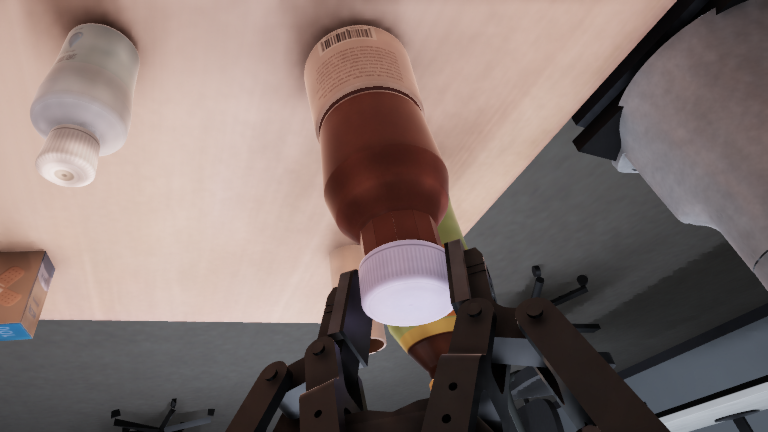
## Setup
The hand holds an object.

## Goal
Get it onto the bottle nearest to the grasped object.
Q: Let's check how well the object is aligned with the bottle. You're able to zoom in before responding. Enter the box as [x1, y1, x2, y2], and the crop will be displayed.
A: [320, 200, 490, 370]
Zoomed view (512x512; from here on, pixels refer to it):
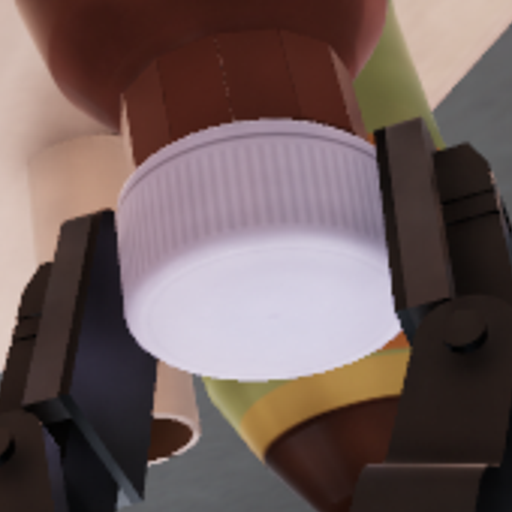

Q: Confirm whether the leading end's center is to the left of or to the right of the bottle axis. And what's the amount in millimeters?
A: Right, 0.2 mm

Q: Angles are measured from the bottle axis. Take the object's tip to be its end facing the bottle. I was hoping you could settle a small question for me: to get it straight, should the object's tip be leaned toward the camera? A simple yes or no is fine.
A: Yes

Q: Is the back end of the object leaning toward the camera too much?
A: Yes

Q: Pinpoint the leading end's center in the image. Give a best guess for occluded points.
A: [258, 201]

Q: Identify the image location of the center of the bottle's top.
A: [253, 186]

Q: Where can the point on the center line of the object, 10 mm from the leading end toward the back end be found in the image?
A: [264, 260]

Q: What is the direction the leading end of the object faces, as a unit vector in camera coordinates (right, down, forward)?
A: [-0.06, -0.75, 0.65]

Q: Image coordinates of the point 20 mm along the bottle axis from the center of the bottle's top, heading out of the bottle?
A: [281, 310]

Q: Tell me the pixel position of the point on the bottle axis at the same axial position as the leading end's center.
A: [256, 201]

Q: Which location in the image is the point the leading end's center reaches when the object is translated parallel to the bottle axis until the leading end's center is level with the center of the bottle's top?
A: [255, 187]

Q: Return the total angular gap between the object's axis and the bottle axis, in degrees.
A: 7°
